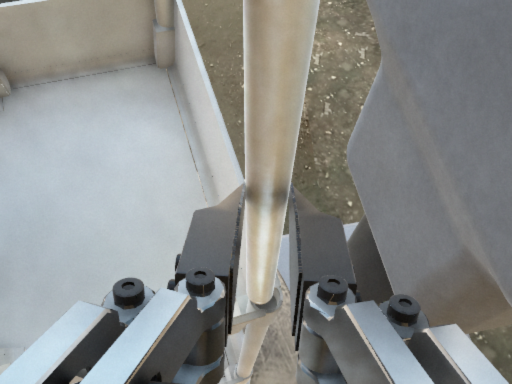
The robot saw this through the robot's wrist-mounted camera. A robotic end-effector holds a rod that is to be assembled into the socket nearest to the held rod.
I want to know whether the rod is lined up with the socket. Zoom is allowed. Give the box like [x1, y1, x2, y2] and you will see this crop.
[200, 250, 300, 350]
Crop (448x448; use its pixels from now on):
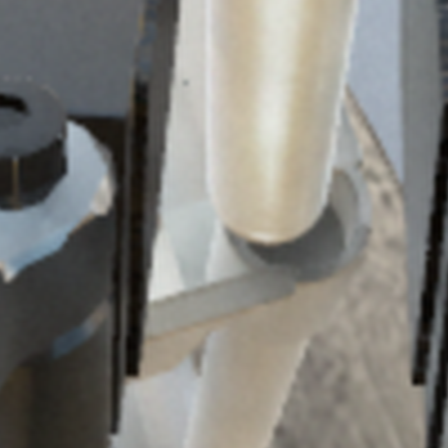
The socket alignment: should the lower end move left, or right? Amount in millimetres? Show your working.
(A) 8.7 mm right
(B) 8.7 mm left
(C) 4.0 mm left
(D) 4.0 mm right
Lower end at (268, 185), socket at (296, 208)
Gap along the axis ≈ 3.2 mm
Pushed straight in, it lands at (266, 193)
Its miss has a component of 33.4 px left
Scale that way ≈ 8.32 px/mm
Offset = 33.4 / 8.32 = 4.0 mm
So: D
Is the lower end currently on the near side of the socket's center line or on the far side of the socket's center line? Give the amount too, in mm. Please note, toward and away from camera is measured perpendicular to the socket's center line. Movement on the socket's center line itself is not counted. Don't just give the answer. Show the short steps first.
Lower end at (268, 185), socket at (296, 208)
Gap along the axis ≈ 3.2 mm
Pushed straight in, it lands at (266, 193)
Its miss has a component of 5.2 px to the far side
Scale that way ≈ 8.08 px/mm
Offset = 5.2 / 8.08 = 0.6 mm
So: Far side, 0.6 mm
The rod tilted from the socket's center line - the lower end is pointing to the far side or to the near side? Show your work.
Lower end at (268, 185)
50 mm back along its center line: (278, 40)
If it were straight, that would be at (307, 33)
The difference has a component of 14.4 px to the near side
At about 9.48 px/mm, that's 14.4 / 9.48 = 1.5 mm
Its top leans asin(1.5 / 50) = 2° that way, so its lower end points to the far side
So: Far side
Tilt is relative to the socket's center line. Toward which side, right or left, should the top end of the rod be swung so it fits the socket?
right
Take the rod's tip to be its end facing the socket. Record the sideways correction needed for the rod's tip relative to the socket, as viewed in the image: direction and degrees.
Left, 3°
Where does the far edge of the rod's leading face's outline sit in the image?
(284, 130)
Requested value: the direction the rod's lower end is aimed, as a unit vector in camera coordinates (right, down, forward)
[-0.01, 0.47, 0.88]
